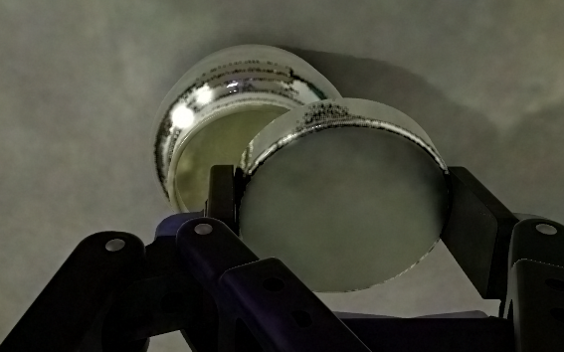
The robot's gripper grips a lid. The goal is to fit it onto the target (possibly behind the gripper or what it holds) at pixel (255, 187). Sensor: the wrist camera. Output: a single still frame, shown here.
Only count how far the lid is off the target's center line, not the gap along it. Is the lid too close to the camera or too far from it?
Too close
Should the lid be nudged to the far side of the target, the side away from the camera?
Yes
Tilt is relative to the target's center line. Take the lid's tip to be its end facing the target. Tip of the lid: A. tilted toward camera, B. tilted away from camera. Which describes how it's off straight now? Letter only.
A
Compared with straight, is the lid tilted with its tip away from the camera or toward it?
It's tilted with its tip toward the camera.
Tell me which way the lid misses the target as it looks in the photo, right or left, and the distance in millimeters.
Right, 25.4 millimeters
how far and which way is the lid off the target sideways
25.4 mm right
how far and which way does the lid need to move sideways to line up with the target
25.4 mm left
